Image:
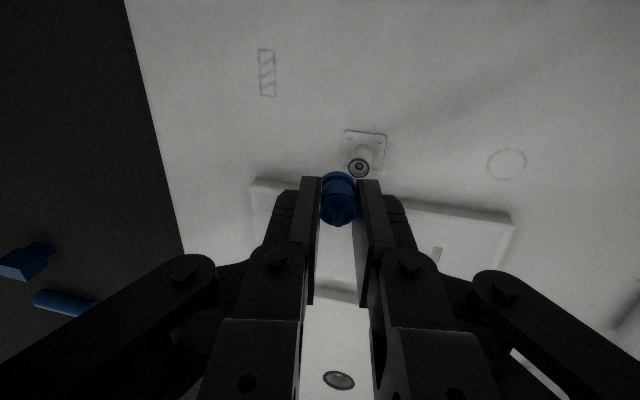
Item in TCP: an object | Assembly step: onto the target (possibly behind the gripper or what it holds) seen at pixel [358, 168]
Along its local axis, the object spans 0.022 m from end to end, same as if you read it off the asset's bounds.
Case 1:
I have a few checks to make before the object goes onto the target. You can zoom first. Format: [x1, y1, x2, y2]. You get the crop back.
[290, 130, 390, 230]
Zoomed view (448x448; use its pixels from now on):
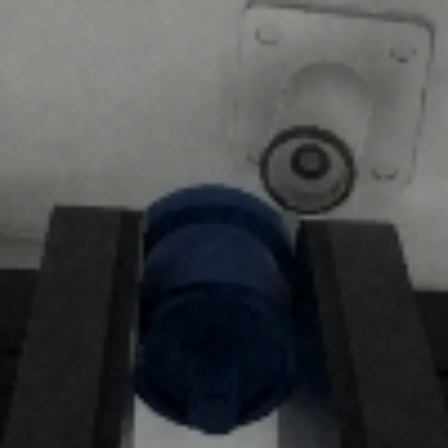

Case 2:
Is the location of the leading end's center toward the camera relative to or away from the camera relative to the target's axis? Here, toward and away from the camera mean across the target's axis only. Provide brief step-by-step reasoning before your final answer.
Leading end at (209, 260), target at (307, 173)
Gap along the axis ≈ 9.7 mm
Pushed straight on, it lands at (229, 206)
Its miss has a component of 55.4 px away from the camera
Scale that way ≈ 10.2 px/mm
Offset = 55.4 / 10.2 = 5.4 mm
Answer: away

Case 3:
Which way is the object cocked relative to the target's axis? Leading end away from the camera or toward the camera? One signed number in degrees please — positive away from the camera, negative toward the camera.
3
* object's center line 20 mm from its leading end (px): (211, 397)
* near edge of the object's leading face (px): (232, 183)
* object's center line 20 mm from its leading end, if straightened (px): (159, 395)
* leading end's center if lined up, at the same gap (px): (292, 226)
